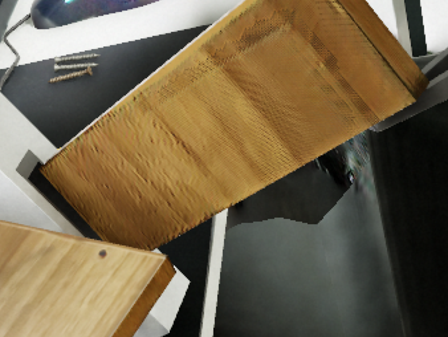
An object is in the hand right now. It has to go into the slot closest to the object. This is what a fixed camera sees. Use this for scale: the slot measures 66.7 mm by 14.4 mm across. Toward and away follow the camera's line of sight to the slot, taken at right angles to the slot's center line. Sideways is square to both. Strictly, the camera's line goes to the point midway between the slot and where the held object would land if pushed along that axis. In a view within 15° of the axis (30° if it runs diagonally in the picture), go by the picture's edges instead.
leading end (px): x=89, y=210
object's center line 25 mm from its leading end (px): x=114, y=193
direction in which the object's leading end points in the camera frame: [-0.56, 0.25, 0.79]
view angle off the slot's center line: 48°
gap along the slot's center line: 5 mm
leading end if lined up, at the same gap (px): x=86, y=211
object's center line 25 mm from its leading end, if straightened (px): x=122, y=190
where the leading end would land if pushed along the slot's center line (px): x=83, y=214
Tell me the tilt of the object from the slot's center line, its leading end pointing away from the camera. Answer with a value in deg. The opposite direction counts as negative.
14
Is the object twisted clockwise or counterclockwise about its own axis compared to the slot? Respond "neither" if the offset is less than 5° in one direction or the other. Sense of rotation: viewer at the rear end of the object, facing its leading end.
clockwise
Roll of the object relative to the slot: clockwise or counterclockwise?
clockwise
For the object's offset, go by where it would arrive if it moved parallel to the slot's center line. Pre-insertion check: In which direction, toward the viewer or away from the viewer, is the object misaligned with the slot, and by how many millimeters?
Away from the viewer, 2 mm
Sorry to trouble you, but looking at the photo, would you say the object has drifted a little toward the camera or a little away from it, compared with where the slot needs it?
away
